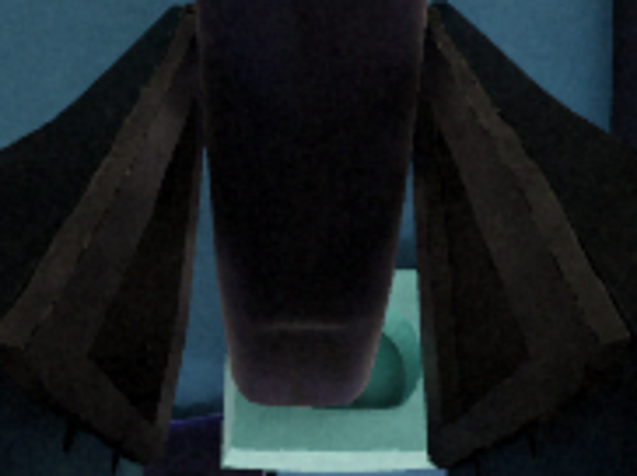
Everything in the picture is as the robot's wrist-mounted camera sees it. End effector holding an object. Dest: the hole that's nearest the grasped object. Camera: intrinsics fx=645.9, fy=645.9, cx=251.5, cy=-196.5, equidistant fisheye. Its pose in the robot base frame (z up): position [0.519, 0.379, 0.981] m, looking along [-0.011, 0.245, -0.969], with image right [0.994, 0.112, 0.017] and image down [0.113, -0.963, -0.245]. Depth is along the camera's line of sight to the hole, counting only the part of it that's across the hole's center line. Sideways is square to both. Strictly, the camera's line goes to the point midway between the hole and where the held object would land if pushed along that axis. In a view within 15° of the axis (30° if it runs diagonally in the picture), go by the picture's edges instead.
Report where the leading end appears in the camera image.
[301, 359]

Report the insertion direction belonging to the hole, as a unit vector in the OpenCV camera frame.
[-0.11, 0.93, 0.34]

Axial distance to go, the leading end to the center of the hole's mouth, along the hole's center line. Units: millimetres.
11.3 mm

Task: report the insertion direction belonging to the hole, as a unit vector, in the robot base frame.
[-0.01, -0.83, -0.56]

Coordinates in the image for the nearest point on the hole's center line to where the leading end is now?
[361, 340]

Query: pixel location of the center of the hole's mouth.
[351, 356]

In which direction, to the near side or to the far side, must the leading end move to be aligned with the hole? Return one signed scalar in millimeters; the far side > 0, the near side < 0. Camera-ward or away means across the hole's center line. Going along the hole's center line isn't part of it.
11.8

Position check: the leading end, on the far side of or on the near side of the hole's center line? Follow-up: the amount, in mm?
11.8 mm to the near side

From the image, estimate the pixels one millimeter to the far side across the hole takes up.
3.4

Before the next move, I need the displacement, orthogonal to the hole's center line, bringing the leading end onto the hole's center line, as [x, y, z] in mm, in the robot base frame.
[14.5, 3.0, -4.8]

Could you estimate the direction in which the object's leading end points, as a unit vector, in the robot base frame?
[0.14, -0.86, -0.48]

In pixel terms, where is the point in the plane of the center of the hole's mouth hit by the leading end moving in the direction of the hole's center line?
[293, 373]

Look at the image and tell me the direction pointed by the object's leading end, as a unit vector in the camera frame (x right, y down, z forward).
[0.03, 0.97, 0.25]

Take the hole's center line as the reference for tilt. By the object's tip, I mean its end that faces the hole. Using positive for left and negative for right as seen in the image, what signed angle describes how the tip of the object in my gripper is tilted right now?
-10.0°

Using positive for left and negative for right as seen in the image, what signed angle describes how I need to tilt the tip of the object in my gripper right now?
10.0°
